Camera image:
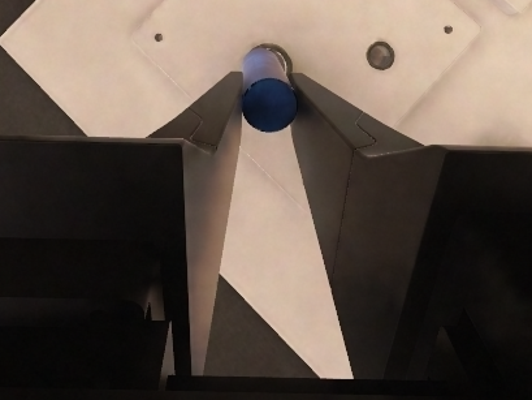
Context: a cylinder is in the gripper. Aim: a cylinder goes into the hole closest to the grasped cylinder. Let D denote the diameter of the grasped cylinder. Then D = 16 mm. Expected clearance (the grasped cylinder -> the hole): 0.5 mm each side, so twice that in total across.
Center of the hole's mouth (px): [267, 68]
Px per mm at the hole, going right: 2.3
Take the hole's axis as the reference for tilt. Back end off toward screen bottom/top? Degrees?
Toward screen bottom, 11.9°
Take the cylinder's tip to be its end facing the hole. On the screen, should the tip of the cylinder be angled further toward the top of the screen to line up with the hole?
No
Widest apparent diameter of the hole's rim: 39 px
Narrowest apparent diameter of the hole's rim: 38 px
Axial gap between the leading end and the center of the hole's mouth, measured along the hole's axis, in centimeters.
Unclear from nearly end-on: probably 0.00 to 1.10 cm. A look from the side would settle it.
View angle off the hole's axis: 2.3 degrees
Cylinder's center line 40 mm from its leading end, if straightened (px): [261, 69]
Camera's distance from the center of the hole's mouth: 15.0 cm
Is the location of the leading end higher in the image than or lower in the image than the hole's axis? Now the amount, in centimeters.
Higher, 0.09 cm
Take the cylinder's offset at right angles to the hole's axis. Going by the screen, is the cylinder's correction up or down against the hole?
The correction is down on the screen.
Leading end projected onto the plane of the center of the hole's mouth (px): [260, 66]
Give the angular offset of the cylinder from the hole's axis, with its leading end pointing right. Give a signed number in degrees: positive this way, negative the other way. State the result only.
-2.5
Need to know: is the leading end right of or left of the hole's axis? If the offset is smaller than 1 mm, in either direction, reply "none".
Left
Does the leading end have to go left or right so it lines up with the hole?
Right
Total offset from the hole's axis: 0.31 cm
